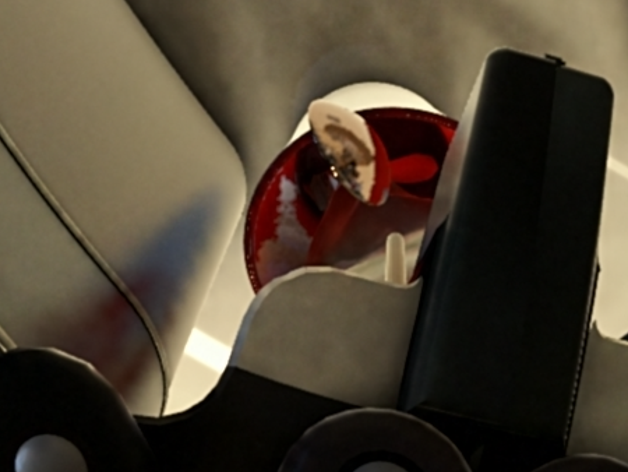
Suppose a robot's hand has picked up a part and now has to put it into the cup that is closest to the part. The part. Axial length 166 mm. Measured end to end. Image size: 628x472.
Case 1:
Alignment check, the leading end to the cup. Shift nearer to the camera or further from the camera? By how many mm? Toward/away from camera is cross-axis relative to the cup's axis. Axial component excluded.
6.2 mm further
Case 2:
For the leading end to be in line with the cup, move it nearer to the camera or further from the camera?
further
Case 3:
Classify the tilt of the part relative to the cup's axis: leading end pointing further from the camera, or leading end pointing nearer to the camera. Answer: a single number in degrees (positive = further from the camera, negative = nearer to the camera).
9
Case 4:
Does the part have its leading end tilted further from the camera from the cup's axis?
yes
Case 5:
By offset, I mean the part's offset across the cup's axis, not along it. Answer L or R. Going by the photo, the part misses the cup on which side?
R
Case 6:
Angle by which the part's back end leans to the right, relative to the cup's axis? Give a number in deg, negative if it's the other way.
-3
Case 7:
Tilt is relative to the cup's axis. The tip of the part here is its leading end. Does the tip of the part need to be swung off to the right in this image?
No.
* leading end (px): [395, 239]
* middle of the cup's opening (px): [392, 251]
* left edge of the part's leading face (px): [387, 241]
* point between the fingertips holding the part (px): [531, 120]
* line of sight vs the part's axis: 12°
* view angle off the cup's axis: 22°
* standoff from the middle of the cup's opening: 7.0 mm
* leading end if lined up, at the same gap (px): [394, 259]
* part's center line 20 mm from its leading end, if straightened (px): [401, 265]
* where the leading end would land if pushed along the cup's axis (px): [393, 231]
